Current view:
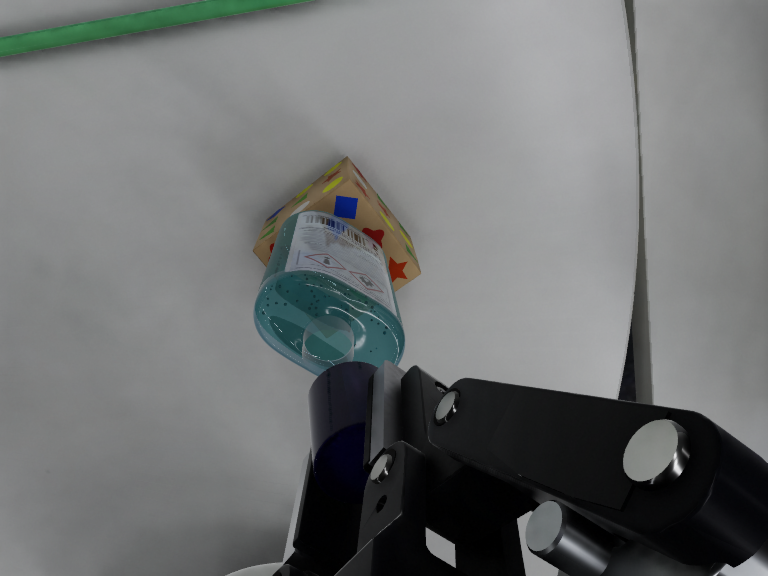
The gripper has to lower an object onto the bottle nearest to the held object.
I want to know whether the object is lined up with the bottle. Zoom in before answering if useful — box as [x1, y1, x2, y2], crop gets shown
[230, 220, 500, 490]
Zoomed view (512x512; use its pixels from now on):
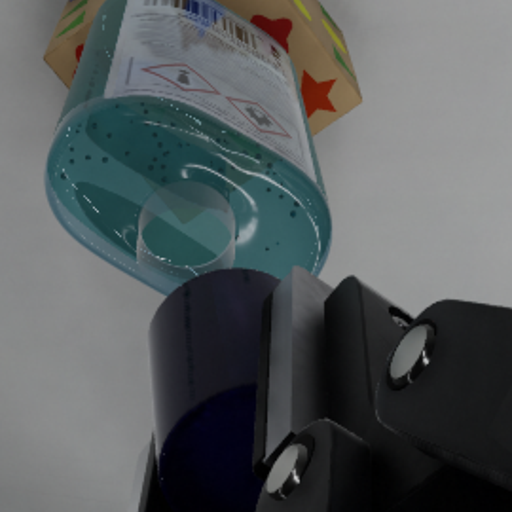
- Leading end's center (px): (229, 337)

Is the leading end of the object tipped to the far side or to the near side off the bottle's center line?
Near side

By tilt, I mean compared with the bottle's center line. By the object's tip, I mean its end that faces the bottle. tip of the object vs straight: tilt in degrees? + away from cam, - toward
-5°
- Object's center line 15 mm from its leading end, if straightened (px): (231, 398)
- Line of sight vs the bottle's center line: 25 degrees
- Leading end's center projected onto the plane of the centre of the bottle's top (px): (225, 235)
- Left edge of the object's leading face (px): (146, 342)

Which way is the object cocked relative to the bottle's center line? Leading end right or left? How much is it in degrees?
6 degrees left

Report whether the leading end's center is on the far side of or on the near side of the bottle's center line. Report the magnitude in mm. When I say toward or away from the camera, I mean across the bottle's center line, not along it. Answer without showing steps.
2 mm to the far side

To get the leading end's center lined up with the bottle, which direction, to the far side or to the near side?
Near side

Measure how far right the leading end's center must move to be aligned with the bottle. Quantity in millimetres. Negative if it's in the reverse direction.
-6

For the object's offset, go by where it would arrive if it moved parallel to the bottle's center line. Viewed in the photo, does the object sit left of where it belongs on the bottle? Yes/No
No
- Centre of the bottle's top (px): (185, 226)
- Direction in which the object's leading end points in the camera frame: [-0.16, -0.42, 0.89]
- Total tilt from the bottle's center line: 8 degrees
